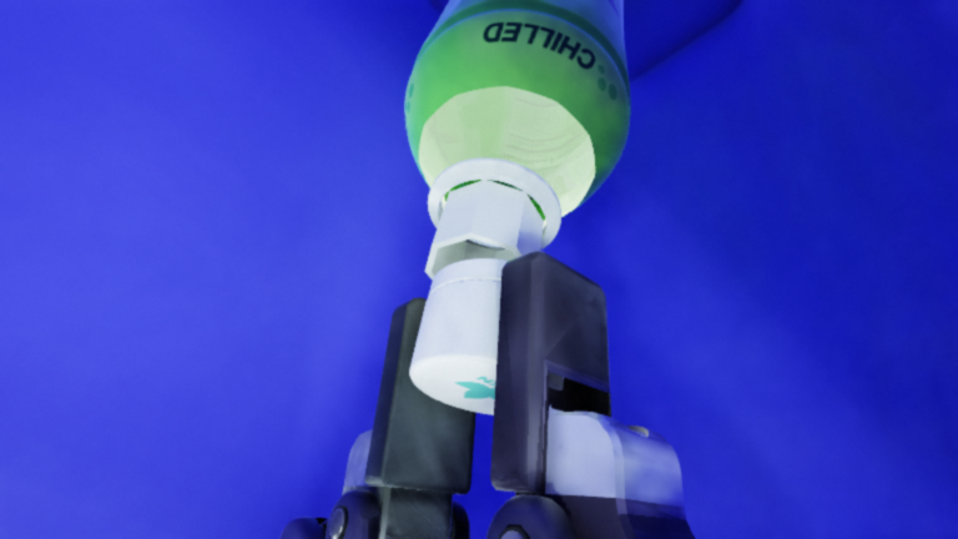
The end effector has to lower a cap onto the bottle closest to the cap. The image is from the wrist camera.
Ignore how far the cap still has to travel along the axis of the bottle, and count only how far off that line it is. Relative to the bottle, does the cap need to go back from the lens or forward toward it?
Forward toward the lens, 1 mm.

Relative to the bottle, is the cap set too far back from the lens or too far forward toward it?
Too far back from the lens, 1 mm.

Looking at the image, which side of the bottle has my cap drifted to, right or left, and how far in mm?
Right, 6 mm

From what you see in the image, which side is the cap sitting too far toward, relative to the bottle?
The right

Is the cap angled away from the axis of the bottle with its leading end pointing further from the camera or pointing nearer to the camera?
Nearer

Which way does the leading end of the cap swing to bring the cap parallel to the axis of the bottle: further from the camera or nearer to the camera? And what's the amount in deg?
Further, 7 deg

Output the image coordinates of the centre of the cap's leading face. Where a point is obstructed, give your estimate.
(500, 297)

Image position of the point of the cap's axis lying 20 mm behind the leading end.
(486, 388)

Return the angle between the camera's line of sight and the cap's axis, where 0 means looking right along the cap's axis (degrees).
60 deg

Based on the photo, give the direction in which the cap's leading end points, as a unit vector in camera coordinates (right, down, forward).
[0.17, -0.82, 0.54]

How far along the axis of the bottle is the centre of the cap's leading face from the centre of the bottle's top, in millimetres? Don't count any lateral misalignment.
4 mm

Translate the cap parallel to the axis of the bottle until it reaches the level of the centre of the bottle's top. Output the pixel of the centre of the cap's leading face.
(503, 282)
